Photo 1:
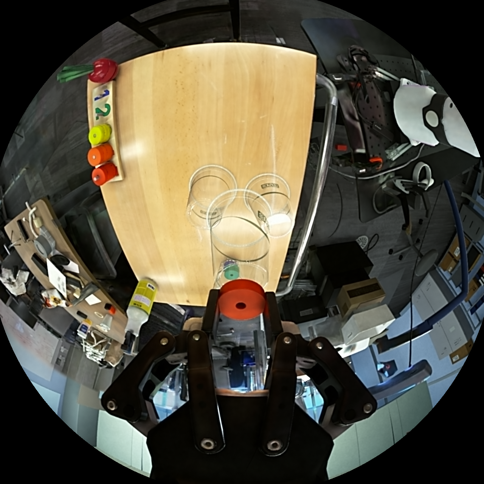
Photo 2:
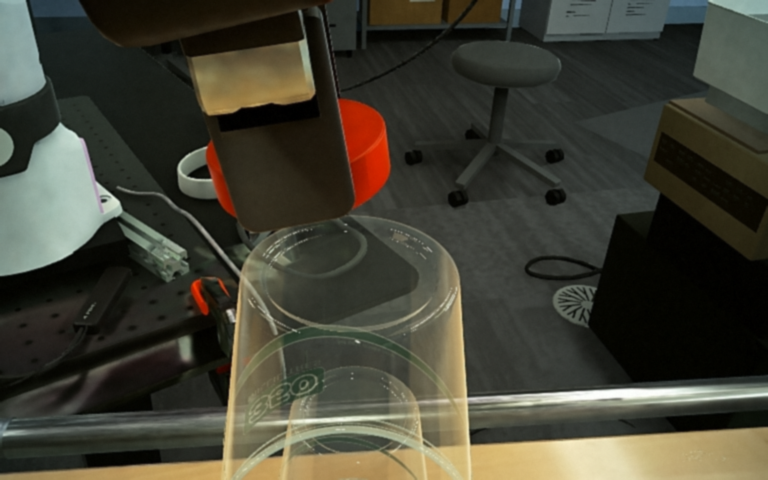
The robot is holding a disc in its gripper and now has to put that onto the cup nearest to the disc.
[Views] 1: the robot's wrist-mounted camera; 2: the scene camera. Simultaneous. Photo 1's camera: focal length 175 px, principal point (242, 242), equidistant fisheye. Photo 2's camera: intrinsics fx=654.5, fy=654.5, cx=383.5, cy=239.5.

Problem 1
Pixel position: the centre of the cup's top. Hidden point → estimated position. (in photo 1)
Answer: (241, 278)
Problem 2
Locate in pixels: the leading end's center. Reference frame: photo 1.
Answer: (241, 296)
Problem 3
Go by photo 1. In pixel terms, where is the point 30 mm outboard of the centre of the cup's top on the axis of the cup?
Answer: (242, 306)
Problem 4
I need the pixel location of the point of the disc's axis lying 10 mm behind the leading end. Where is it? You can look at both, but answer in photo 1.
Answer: (241, 305)
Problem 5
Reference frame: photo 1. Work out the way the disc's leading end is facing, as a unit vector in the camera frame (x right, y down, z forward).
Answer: [0.00, -0.48, 0.88]
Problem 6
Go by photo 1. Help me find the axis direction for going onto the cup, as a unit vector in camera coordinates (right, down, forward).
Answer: [-0.03, -0.61, 0.79]
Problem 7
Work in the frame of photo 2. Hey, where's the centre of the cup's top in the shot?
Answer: (350, 276)
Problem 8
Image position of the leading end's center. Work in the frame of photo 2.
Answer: (304, 177)
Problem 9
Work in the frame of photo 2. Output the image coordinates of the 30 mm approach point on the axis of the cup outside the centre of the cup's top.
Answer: (352, 162)
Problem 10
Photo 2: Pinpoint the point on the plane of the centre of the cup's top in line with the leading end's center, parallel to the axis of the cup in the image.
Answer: (307, 280)
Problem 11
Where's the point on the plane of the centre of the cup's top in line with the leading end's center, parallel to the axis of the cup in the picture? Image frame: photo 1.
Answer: (240, 271)
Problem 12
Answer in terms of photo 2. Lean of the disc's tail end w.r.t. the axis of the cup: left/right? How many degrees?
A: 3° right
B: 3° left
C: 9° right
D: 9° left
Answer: D
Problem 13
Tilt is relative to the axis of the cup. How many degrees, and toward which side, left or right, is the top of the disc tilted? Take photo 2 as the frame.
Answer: 9 degrees, left
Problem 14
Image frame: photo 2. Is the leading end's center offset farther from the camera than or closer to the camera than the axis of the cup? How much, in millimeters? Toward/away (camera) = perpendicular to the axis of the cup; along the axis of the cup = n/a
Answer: Closer, 1.2 mm
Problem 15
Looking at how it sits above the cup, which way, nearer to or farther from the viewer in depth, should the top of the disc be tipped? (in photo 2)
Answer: Away from the viewer
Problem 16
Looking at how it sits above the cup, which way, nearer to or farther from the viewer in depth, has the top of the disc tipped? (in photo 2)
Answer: Toward the viewer
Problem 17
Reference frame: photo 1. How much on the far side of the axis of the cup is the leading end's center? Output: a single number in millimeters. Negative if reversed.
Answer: -10.3
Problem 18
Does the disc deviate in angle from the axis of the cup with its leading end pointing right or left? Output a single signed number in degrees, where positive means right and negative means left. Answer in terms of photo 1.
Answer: 1
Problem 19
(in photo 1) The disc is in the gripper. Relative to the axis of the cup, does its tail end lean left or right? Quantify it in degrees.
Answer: Left, 1°
